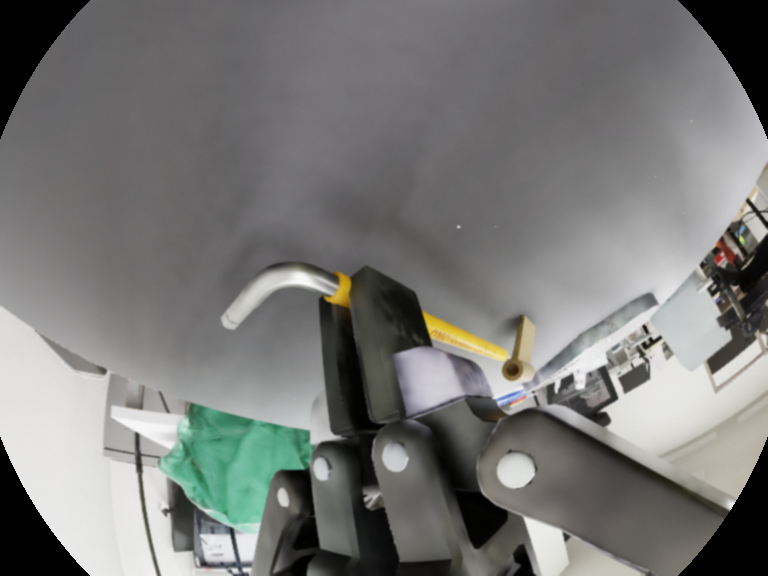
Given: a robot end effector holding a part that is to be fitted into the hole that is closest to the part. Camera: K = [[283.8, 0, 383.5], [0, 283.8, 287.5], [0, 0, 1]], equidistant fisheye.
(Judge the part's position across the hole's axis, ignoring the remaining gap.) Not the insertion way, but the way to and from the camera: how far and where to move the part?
3 mm closer to the camera
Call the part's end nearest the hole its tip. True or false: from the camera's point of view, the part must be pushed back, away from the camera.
False
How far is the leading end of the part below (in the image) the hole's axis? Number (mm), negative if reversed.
-7
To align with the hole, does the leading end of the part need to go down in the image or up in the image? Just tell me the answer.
down
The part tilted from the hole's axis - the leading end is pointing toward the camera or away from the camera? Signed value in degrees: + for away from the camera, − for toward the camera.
0.3
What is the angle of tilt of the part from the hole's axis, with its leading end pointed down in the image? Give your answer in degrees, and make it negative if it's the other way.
0.4
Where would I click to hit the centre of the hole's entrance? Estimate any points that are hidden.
[512, 369]
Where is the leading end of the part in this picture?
[507, 356]
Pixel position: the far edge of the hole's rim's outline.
[506, 368]
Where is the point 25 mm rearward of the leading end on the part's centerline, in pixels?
[495, 352]
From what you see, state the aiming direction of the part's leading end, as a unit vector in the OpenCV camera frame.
[0.65, 0.31, 0.69]
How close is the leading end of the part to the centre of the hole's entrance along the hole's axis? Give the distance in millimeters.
8 mm
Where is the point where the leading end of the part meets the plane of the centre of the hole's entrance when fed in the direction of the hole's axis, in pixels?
[511, 358]
